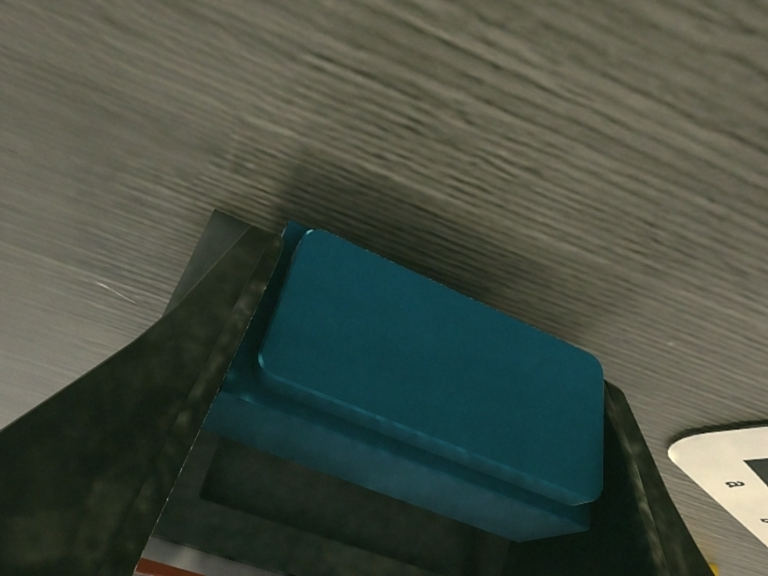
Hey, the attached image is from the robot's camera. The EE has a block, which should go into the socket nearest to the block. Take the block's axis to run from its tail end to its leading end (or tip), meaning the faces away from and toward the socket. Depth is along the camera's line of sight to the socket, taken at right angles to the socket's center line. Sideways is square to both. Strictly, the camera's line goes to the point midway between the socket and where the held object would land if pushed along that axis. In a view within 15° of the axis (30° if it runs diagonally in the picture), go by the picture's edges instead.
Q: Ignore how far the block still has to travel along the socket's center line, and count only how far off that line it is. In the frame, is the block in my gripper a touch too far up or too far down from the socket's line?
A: up
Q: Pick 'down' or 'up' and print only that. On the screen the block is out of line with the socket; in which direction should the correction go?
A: down
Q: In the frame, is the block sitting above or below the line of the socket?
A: Above
